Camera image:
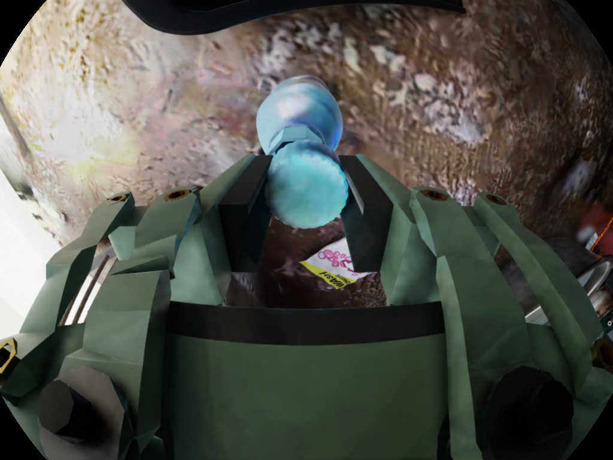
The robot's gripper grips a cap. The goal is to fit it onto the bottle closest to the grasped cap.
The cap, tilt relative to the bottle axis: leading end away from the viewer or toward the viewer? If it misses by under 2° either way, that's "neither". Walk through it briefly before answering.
If it were straight, the cap would be seen about 28° from end-on
It's seen about 23° from end-on
Its back end leans 28 - 23 = 5° toward the viewer, so its leading end points away from the viewer
Final answer: Away
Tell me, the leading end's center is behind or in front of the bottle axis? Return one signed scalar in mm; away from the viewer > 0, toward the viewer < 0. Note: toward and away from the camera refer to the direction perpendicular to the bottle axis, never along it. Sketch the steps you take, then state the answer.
Leading end at (306, 174), bottle at (296, 164)
Gap along the axis ≈ 3.5 mm
Pushed straight on, it lands at (306, 170)
Its miss has a component of 5.9 px away from the viewer
Scale that way ≈ 2.03 px/mm
Offset = 5.9 / 2.03 = 2.9 mm
Final answer: +2.9
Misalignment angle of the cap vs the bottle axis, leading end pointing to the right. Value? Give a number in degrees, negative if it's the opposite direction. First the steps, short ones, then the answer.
Leading end at (306, 174)
10 mm back along its center line: (306, 184)
If it were straight, that would be at (306, 186)
The difference has a component of 0.2 px to the left
At about 2.55 px/mm, that's 0.2 / 2.55 = 0.1 mm
Its back end leans asin(0.1 / 10) = 1° that way, so its leading end points to the right
Final answer: +1
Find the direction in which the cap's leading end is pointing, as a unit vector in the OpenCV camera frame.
[0.00, -0.59, 0.81]
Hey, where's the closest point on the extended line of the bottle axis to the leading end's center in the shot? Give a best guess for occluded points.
(295, 168)
